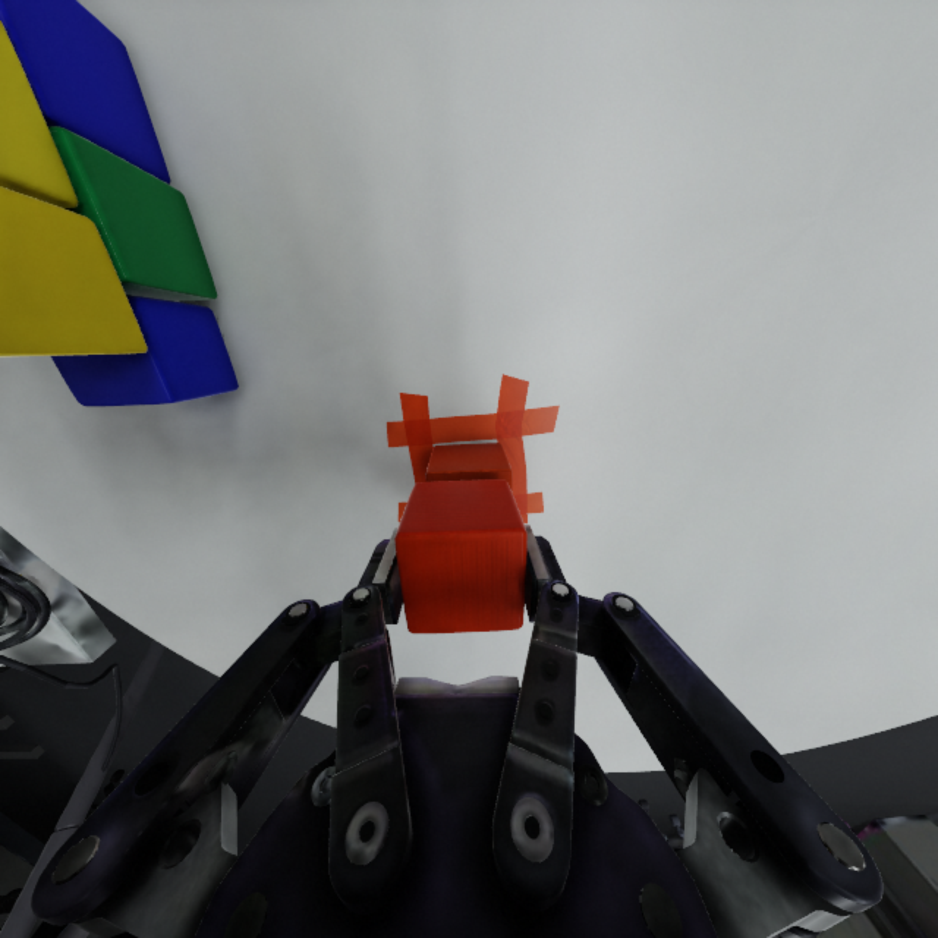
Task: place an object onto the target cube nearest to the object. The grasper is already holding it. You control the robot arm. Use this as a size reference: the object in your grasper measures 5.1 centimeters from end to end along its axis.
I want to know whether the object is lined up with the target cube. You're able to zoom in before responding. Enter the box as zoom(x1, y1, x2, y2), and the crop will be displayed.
zoom(390, 420, 580, 610)
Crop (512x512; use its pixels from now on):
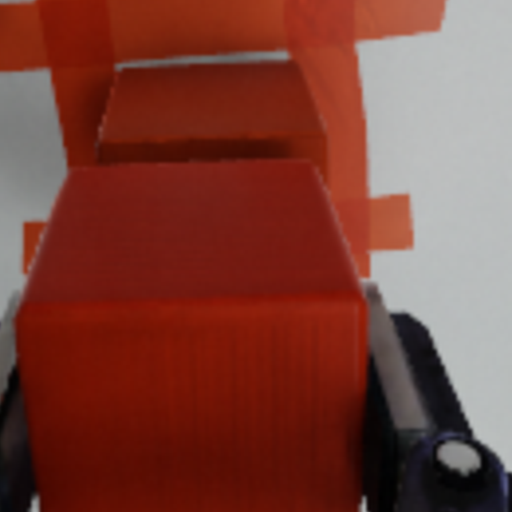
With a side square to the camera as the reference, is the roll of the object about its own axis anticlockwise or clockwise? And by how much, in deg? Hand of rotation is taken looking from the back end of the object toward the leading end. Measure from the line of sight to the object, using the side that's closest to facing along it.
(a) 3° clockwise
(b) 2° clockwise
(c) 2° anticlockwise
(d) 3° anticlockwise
d
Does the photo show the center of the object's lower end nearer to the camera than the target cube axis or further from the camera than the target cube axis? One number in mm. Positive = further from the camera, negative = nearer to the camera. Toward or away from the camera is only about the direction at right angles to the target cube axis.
+1.2
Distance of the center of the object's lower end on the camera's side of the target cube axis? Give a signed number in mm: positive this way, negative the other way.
-1.2
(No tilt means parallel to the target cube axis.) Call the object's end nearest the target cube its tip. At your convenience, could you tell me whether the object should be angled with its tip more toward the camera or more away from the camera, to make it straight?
Toward
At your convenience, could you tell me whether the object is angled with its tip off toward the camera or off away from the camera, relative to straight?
Away
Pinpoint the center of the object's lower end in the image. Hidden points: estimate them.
(196, 272)
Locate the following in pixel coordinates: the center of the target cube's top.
(216, 242)
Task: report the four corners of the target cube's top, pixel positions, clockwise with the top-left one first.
(92, 142), (331, 132), (327, 331), (114, 339)
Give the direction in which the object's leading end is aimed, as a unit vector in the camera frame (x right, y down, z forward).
[-0.01, -0.35, 0.94]
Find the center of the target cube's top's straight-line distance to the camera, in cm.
17.1 cm
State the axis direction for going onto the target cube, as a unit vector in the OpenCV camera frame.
[-0.01, -0.39, 0.92]
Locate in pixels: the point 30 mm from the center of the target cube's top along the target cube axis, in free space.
(218, 329)
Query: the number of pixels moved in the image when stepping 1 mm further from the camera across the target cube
4.0
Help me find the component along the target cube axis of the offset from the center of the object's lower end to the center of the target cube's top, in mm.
9.9 mm
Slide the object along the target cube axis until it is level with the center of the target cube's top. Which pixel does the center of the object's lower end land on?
(197, 246)
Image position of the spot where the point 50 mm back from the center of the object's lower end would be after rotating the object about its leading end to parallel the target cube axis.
(193, 465)
